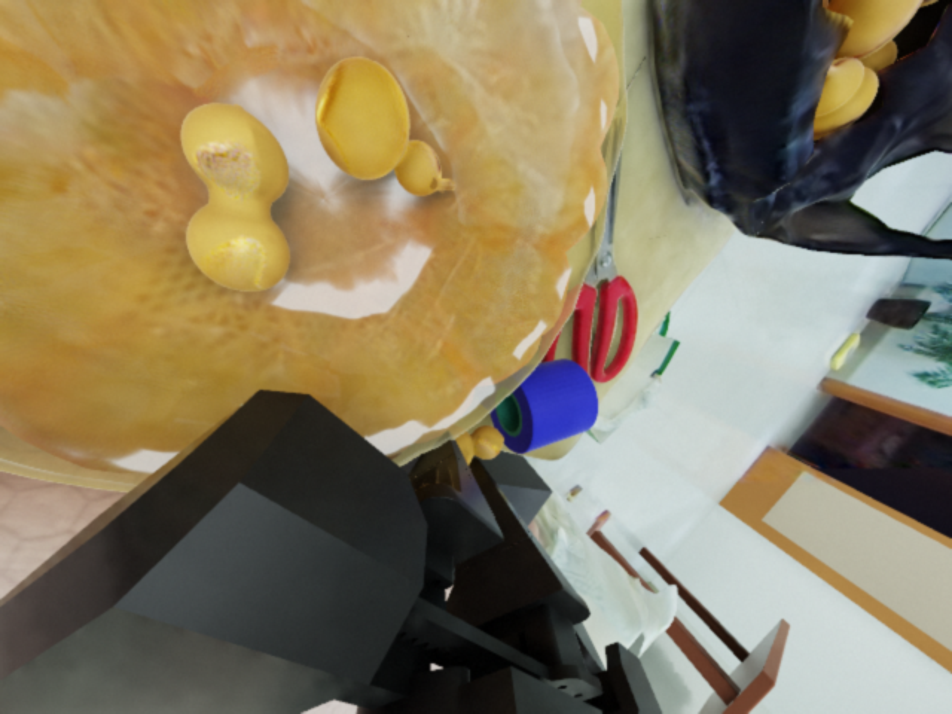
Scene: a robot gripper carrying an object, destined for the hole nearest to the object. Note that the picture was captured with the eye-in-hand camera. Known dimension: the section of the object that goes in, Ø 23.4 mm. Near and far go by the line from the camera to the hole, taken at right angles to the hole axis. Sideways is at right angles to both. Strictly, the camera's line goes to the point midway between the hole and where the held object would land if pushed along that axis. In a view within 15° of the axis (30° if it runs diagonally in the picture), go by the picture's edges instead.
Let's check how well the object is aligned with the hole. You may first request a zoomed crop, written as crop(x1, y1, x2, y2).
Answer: crop(410, 370, 580, 540)
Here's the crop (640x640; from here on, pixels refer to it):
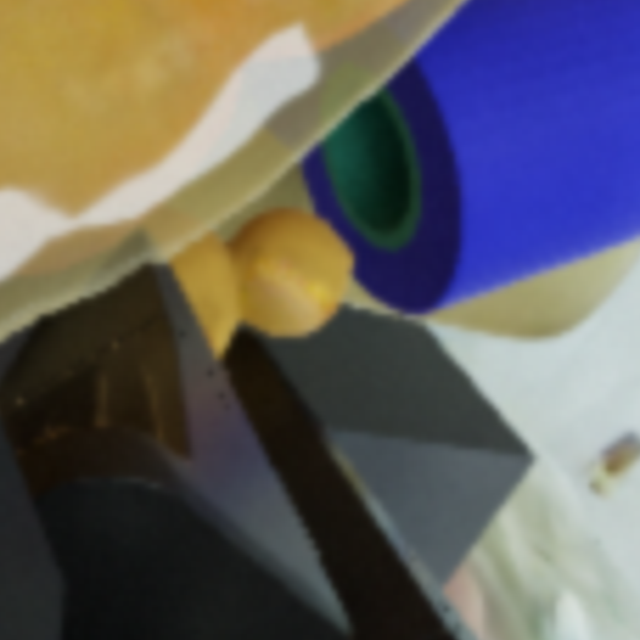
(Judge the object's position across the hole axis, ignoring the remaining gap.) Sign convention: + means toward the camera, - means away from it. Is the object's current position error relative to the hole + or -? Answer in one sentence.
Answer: The error is +.
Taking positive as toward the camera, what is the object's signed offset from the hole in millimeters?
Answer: +4.5 mm
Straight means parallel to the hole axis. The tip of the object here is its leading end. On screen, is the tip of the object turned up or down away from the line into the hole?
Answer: down
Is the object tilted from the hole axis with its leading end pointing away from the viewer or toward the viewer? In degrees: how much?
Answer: toward, 15°
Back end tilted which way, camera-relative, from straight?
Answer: Away from the camera.
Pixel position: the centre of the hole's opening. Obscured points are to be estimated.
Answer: (366, 156)
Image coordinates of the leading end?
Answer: (351, 257)
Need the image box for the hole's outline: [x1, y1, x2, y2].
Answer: [327, 80, 410, 233]
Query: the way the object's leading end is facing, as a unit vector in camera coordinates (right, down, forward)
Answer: [0.98, -0.14, 0.15]
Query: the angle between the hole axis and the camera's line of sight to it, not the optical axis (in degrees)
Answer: 61°
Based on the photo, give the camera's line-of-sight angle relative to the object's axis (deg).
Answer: 78°
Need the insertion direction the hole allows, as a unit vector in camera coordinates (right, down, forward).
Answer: [0.90, -0.15, 0.42]
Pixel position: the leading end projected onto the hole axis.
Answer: (312, 170)
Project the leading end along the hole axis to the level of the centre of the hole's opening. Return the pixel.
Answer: (406, 240)
